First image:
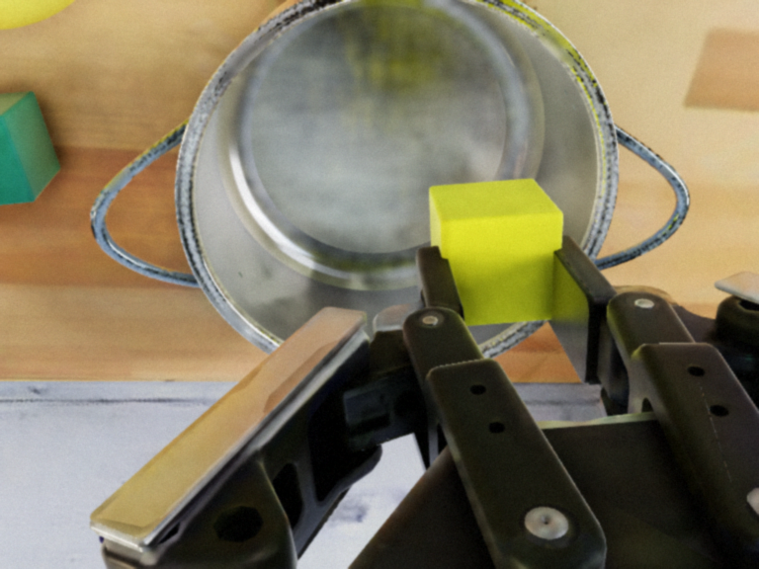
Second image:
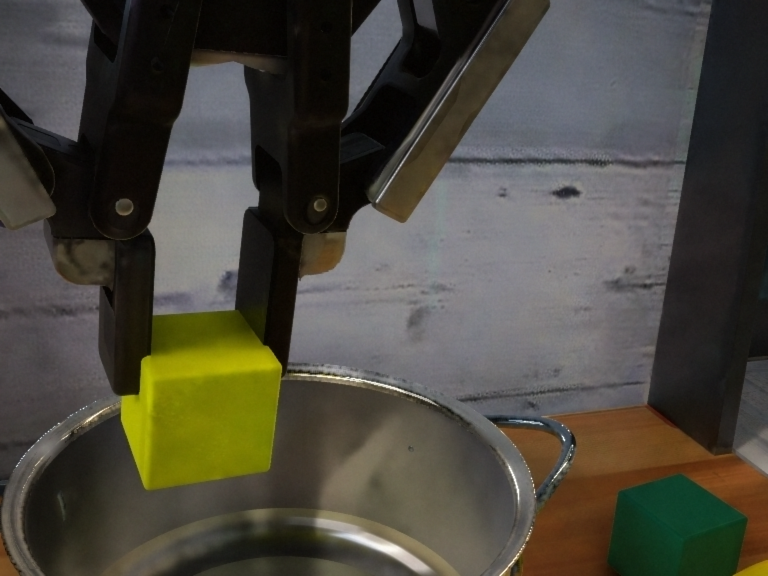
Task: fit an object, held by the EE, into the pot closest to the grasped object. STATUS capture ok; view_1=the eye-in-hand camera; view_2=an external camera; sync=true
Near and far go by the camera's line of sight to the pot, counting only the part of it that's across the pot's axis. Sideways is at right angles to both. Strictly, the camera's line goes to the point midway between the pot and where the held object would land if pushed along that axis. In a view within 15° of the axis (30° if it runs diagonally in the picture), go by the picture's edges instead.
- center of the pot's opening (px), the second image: (278, 473)
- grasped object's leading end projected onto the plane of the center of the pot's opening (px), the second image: (194, 487)
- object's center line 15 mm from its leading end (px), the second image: (197, 393)

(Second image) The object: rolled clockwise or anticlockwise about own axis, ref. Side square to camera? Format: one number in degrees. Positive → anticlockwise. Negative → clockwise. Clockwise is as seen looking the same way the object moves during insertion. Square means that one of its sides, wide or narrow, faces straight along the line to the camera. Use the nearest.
+17

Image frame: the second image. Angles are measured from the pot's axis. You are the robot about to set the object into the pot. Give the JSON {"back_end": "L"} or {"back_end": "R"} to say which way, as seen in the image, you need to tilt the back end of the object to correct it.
{"back_end": "L"}

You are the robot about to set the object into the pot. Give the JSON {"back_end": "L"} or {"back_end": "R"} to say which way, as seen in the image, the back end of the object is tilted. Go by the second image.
{"back_end": "R"}
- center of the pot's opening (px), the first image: (402, 214)
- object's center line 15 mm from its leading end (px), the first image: (491, 250)
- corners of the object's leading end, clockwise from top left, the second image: (120, 420), (234, 406), (270, 472), (145, 493)
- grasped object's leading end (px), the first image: (481, 230)
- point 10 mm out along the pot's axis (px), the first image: (406, 229)

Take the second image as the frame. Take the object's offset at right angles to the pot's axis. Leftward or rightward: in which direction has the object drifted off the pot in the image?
Leftward

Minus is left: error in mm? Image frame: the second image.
-20.8 mm
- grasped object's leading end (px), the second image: (193, 446)
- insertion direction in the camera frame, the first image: [-0.10, -0.53, 0.84]
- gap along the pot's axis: 0.0117 m

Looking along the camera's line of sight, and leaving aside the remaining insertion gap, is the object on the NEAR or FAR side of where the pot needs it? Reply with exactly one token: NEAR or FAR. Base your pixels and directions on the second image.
NEAR

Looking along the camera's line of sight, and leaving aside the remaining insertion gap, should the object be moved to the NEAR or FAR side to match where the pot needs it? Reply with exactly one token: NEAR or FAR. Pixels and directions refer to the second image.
FAR
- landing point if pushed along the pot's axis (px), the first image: (472, 212)

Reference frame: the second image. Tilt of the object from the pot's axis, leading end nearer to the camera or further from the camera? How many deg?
6° further

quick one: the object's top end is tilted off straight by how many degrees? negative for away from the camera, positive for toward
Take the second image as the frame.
+6°
